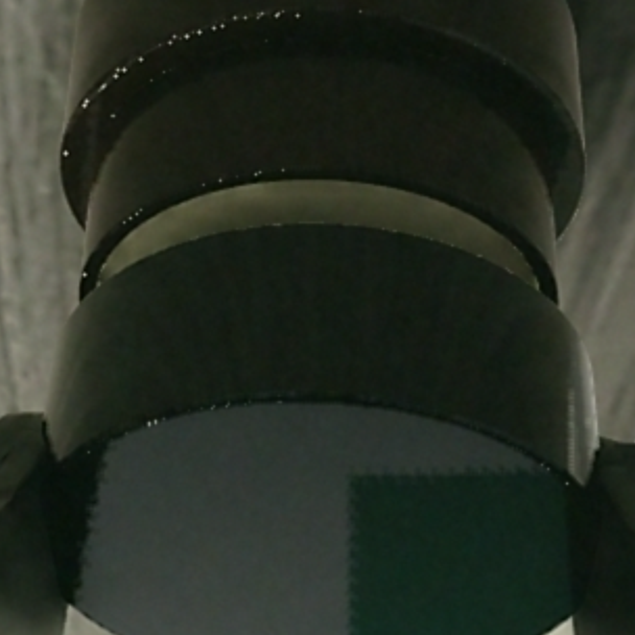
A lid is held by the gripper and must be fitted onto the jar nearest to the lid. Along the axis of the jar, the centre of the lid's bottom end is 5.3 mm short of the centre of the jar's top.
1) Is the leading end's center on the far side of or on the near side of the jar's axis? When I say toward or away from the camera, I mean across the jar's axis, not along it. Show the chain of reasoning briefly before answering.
Leading end at (318, 395), jar at (316, 315)
Gap along the axis ≈ 5.3 mm
Pushed straight on, it lands at (319, 341)
Its miss has a component of 25.9 px to the far side
Scale that way ≈ 6.38 px/mm
Offset = 25.9 / 6.38 = 4.1 mm
Answer: Far side

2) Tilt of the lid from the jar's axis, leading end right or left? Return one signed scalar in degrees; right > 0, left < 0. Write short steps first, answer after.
Leading end at (318, 395)
10 mm back along its center line: (315, 497)
If it were straight, that would be at (316, 502)
The difference has a component of 0.6 px left
At about 12.48 px/mm, that's 0.6 / 12.48 = 0.0 mm
Its tail end leans asin(0.0 / 10) = 0° that way
Answer: 0

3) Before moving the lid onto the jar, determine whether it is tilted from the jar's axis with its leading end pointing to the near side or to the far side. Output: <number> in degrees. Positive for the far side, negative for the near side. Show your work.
Leading end at (318, 395)
10 mm back along its center line: (315, 497)
If it were straight, that would be at (316, 502)
The difference has a component of 4.1 px to the near side
At about 5.71 px/mm, that's 4.1 / 5.71 = 0.7 mm
Its tail end leans asin(0.7 / 10) = 4° that way, so its leading end points to the far side
Answer: 4

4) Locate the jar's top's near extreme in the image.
(319, 167)

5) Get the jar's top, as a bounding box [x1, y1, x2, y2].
[75, 169, 559, 432]

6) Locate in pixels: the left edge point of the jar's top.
(77, 309)

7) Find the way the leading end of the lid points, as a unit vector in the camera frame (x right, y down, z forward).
[0.07, -0.78, 0.62]

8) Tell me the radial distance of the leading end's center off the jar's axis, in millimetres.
4.1 mm
